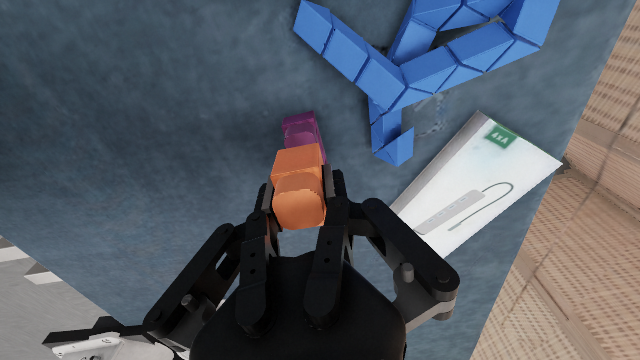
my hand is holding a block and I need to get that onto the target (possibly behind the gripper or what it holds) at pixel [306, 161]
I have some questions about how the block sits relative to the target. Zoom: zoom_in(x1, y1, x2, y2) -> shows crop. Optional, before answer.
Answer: zoom_in(200, 100, 410, 310)
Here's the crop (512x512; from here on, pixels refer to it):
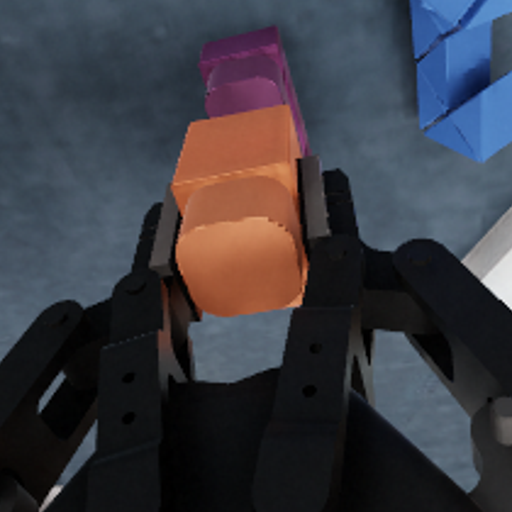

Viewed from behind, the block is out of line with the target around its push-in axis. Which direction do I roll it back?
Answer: Counterclockwise

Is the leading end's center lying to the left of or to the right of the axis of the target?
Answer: Right

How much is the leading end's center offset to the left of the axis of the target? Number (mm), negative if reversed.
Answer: -2

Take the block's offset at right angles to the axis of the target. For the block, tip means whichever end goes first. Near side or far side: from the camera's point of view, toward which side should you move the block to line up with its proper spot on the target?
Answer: Far side

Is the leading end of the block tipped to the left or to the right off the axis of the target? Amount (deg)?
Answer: 1 degree right

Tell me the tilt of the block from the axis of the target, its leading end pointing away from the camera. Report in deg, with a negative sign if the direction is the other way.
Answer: 5
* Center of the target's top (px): (259, 151)
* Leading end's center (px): (263, 199)
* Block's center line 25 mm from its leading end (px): (261, 245)
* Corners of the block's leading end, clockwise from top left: (188, 122), (288, 101), (327, 266), (241, 282)
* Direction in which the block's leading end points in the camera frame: [-0.01, -0.53, 0.85]
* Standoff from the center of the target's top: 38 mm
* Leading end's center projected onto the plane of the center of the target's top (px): (264, 138)
